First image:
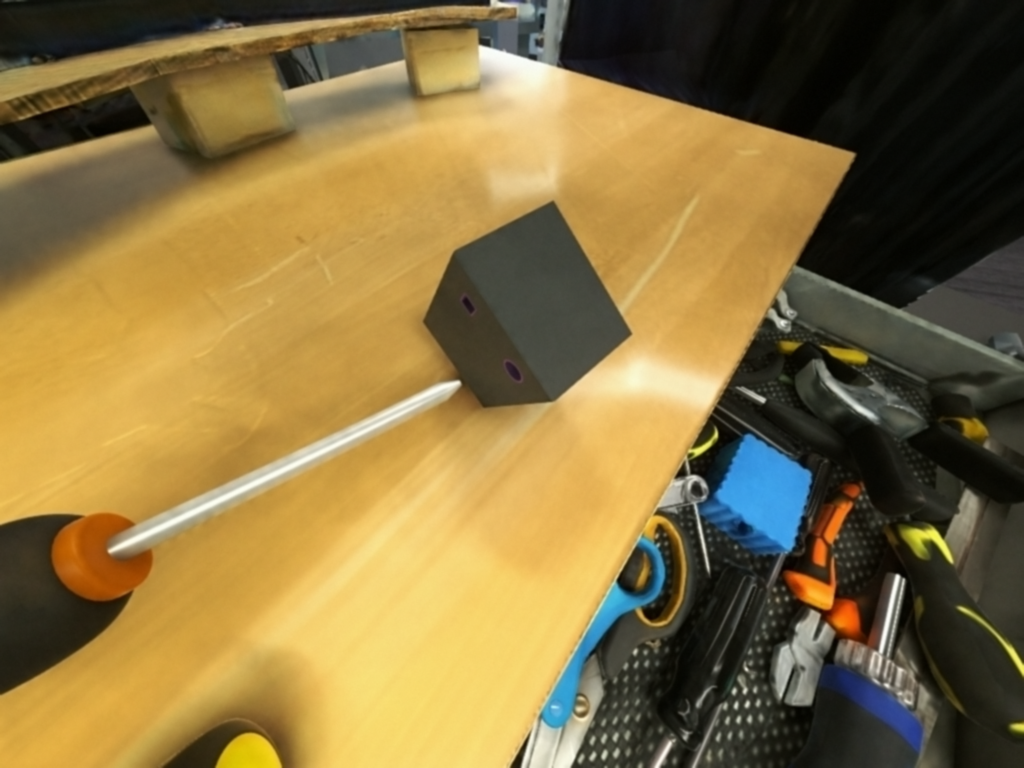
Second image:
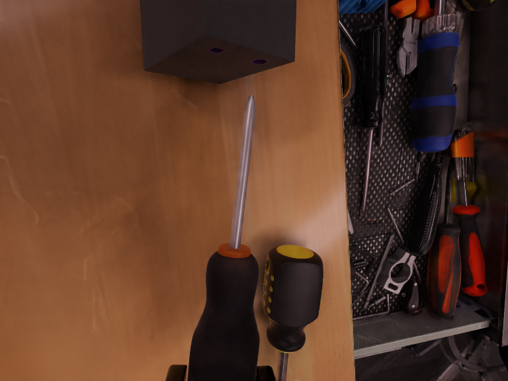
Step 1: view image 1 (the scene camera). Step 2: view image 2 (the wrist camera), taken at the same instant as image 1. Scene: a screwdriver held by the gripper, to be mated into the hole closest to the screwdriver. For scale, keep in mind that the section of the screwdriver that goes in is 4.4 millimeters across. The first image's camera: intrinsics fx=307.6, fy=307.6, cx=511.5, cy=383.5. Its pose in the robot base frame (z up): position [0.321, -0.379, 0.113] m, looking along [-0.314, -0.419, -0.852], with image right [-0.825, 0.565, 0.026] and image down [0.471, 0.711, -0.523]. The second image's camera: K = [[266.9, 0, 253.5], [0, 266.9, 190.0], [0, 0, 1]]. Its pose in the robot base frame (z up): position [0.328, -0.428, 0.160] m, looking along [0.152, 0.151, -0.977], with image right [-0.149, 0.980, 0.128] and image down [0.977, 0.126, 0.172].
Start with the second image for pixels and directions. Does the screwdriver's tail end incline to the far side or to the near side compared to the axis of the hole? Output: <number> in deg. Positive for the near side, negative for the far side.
+6.8
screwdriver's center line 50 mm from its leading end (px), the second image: (238, 219)
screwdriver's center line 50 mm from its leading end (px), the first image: (208, 507)
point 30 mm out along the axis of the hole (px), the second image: (258, 136)
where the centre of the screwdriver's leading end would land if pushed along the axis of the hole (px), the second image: (251, 57)
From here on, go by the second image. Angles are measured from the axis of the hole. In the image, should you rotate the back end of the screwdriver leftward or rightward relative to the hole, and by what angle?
Rightward, 5.9°
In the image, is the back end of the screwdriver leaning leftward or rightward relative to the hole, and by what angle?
Leftward, 5.9°
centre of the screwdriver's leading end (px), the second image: (251, 95)
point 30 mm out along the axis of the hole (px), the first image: (417, 443)
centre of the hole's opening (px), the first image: (513, 371)
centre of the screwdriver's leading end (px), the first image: (459, 382)
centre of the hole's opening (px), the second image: (259, 61)
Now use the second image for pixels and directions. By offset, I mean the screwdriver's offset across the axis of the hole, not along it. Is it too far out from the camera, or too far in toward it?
Too far in toward the camera, 5.3 mm.
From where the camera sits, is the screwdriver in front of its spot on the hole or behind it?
in front
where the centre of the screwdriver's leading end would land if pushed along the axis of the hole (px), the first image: (503, 351)
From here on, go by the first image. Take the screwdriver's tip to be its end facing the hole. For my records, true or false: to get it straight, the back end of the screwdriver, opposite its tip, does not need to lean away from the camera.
False
